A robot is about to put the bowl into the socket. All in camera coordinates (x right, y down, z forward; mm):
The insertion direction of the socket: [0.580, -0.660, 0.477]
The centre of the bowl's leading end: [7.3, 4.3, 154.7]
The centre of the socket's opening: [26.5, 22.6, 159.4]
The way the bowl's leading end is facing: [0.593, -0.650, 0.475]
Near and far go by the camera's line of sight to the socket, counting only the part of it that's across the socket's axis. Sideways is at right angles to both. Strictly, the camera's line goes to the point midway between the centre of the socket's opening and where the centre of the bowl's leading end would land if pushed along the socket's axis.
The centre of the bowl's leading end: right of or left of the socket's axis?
Left
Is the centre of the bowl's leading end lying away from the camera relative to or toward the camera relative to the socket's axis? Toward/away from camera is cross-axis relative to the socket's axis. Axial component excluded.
Toward
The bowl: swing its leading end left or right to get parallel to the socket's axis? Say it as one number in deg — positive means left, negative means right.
1
